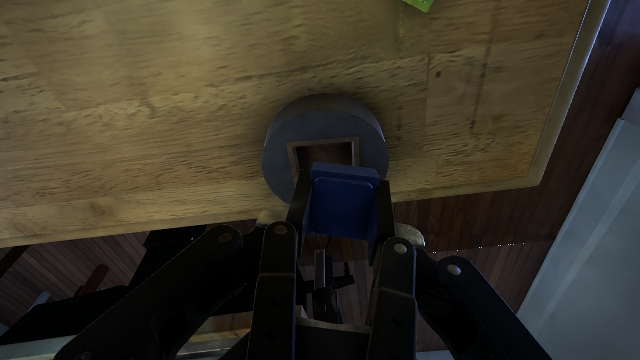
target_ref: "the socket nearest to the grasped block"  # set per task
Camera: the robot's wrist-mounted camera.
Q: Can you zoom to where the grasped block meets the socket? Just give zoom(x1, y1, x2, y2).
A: zoom(260, 100, 410, 250)
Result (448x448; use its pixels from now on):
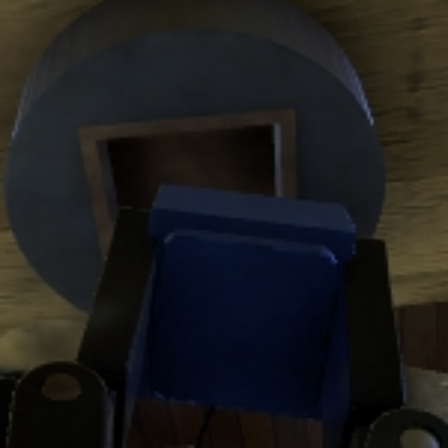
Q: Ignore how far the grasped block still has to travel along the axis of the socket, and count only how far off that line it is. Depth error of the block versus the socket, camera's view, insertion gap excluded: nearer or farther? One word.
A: farther
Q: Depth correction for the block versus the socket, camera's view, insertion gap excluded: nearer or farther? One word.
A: nearer
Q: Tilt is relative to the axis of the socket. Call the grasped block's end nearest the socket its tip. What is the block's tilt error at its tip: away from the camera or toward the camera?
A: The tip is off by 24° away from the camera.
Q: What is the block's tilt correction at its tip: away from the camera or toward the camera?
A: The tip needs 24° toward the camera.
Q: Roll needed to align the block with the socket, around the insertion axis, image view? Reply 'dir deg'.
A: ccw 11
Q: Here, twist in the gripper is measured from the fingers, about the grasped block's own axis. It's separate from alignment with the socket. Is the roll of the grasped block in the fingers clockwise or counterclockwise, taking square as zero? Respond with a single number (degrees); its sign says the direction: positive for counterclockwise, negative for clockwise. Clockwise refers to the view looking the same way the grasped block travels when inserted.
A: +1
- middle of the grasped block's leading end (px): [241, 281]
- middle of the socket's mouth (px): [194, 205]
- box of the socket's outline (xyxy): [95, 123, 284, 278]
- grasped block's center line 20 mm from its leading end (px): [240, 319]
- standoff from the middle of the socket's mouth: 19.1 mm
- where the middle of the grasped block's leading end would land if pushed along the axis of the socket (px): [234, 215]
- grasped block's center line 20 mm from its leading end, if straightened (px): [249, 363]
